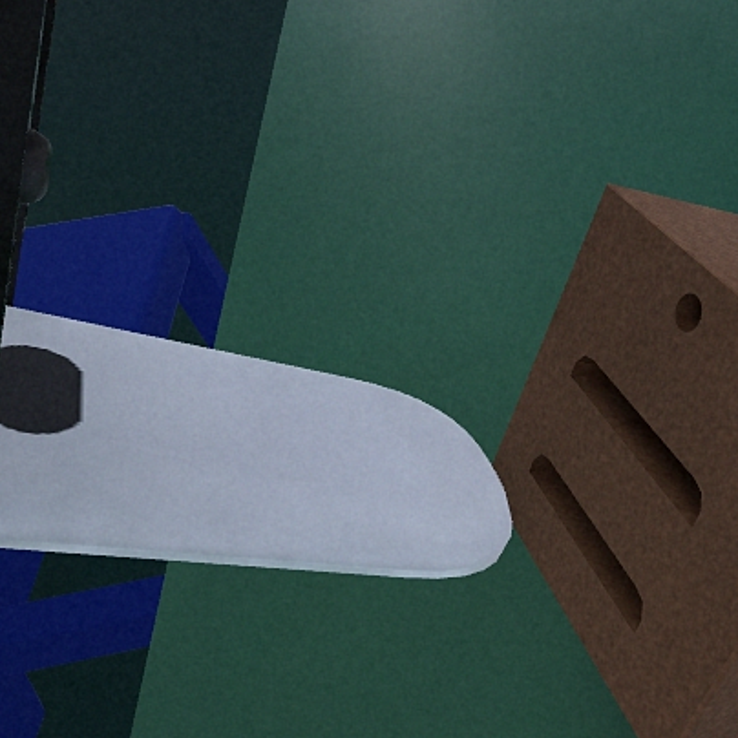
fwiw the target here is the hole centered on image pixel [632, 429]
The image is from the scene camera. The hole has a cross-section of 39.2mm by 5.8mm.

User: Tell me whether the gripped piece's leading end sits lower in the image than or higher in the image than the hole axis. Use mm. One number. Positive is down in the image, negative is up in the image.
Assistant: 8.2
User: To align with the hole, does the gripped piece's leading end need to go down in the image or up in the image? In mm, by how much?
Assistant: up, 8.2 mm
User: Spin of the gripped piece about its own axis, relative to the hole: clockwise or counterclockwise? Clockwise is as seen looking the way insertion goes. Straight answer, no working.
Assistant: counterclockwise
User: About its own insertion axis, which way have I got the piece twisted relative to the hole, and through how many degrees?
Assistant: Counterclockwise, through 2 degrees.
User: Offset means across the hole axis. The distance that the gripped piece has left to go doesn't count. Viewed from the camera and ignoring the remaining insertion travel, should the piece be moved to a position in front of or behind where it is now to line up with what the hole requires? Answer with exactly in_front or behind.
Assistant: in_front
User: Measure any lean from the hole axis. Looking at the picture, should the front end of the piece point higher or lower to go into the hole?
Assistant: higher
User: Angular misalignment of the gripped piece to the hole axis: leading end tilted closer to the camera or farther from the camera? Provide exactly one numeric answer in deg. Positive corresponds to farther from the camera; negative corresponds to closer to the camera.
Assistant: 2
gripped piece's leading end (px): (494, 481)
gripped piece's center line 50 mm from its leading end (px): (118, 423)
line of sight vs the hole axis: 51 degrees
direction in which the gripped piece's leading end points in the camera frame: [0.79, 0.21, 0.58]
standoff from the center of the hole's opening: 22.2 mm
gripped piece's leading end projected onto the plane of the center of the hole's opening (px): (616, 481)
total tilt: 8 degrees
